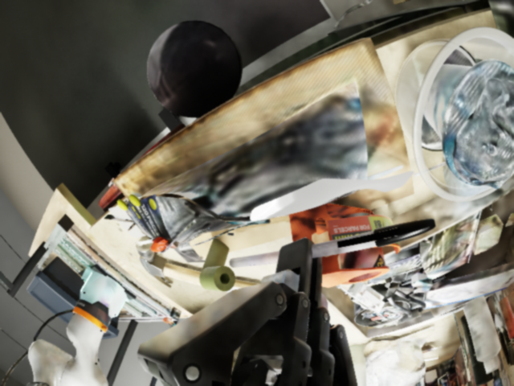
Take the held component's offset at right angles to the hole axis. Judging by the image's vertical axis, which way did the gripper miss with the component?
Up
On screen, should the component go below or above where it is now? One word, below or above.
below
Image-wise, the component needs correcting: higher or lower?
Lower
